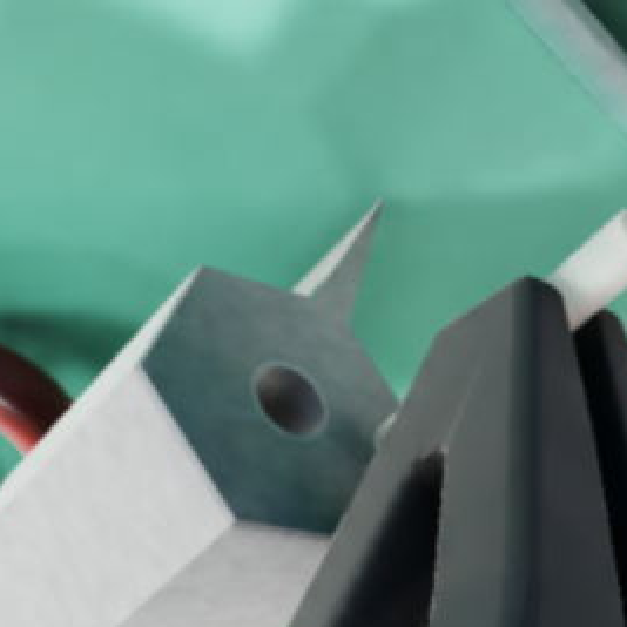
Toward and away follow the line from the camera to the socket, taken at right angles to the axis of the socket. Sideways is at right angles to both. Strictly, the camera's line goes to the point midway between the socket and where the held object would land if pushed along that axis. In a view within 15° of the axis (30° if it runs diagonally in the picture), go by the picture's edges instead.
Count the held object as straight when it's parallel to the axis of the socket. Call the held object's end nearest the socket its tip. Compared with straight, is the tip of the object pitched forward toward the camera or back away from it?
The tip is pitched back away from the camera.

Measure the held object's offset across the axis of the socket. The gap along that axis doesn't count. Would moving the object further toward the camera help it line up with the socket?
Yes

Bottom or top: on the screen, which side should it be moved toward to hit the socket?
top

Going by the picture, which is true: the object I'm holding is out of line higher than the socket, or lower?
lower
